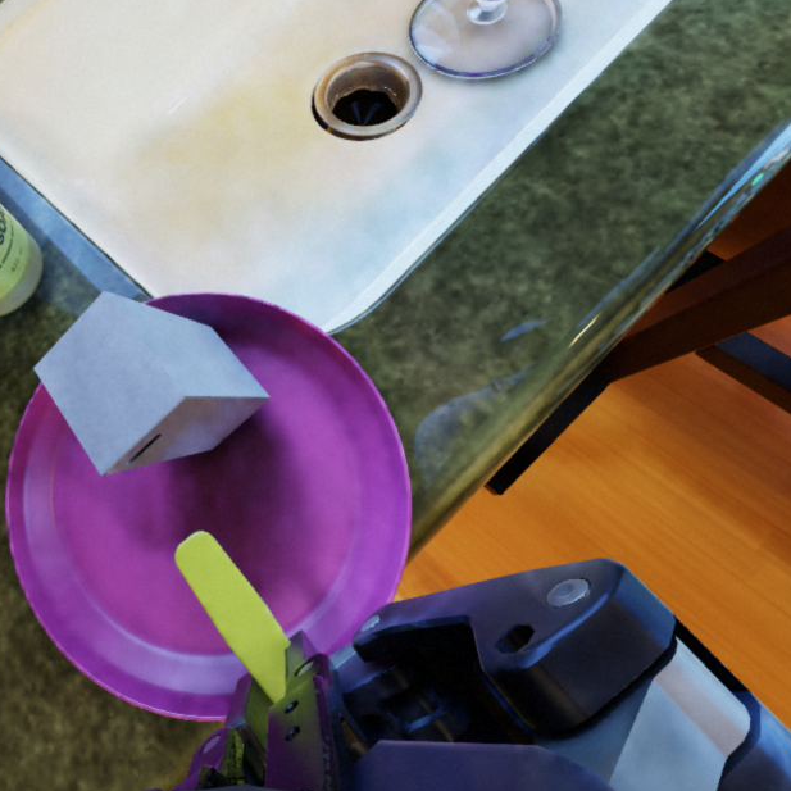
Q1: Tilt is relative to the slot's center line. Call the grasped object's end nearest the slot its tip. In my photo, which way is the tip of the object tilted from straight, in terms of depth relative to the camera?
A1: Toward the camera
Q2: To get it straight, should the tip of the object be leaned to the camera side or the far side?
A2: Lean it 4° to the far side.
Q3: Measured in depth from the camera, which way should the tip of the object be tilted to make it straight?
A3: Away from the camera
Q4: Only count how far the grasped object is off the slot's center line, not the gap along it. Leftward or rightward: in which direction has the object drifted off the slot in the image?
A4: Leftward
